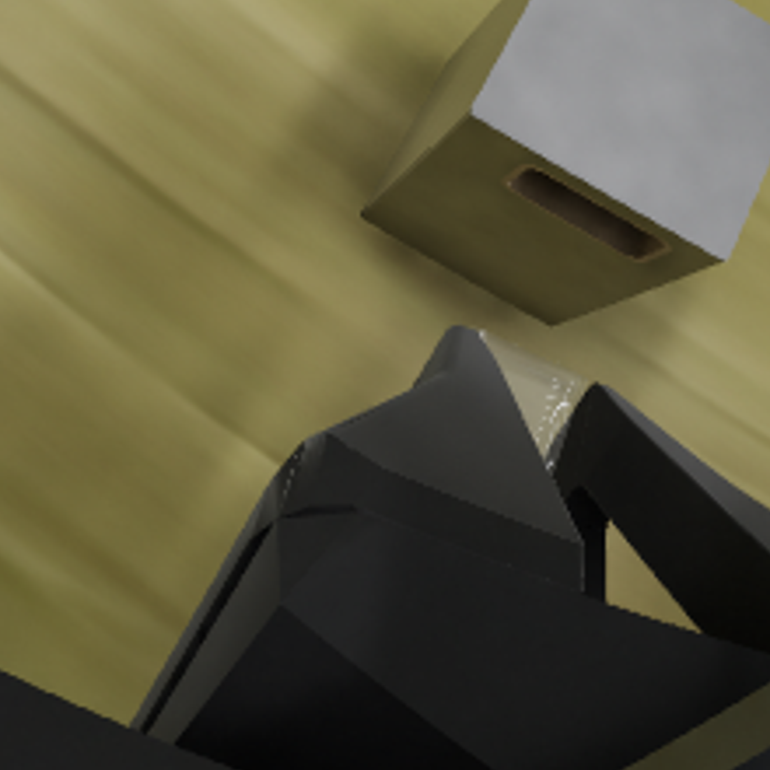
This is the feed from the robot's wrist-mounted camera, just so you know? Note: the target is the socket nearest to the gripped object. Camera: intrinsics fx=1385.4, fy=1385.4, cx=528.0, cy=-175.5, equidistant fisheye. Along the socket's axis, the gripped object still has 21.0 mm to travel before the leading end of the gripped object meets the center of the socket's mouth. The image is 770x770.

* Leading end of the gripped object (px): (520, 355)
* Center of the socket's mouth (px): (585, 215)
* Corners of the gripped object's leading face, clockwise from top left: (448, 332), (475, 324), (592, 378), (563, 383)
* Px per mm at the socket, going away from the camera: 2.6
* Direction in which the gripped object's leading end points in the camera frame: [0.31, -0.75, 0.58]
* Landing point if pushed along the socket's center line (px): (591, 212)

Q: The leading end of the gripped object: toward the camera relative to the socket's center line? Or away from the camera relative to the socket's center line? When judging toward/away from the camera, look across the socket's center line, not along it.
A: Toward

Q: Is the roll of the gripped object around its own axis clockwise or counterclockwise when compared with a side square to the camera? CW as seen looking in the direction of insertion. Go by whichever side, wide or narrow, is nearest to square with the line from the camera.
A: Clockwise

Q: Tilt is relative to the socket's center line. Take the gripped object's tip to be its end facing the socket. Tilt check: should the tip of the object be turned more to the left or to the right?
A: right

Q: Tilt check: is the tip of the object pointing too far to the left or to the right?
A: left

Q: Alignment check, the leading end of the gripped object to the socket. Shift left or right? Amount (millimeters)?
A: Left, 0.6 mm
